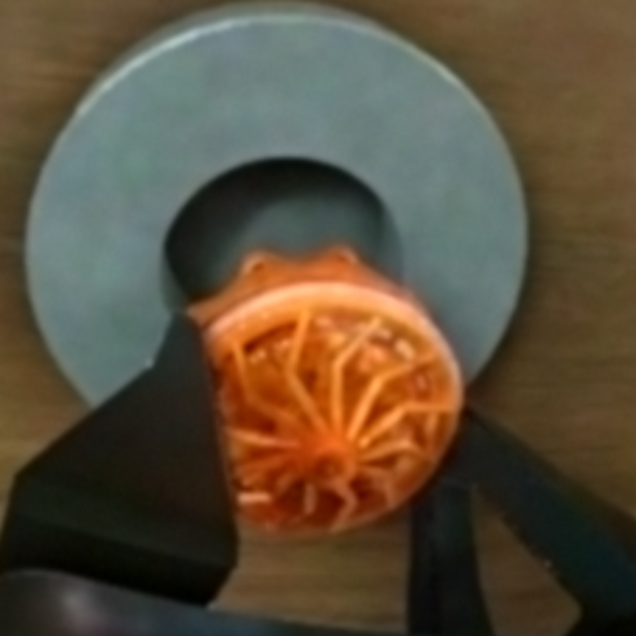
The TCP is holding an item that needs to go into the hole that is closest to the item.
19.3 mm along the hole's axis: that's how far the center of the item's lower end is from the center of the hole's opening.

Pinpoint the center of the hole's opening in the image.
(283,274)

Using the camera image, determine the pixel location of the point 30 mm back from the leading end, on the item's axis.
(324,447)

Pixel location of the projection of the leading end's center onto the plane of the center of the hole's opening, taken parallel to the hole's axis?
(291,312)

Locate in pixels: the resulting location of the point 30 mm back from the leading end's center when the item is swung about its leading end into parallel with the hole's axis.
(323,450)

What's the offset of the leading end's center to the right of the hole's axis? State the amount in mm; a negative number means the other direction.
0.0

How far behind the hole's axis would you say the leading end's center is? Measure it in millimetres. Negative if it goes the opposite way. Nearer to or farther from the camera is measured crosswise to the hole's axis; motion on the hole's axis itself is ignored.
9.4

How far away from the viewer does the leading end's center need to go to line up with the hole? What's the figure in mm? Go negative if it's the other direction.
-9.4
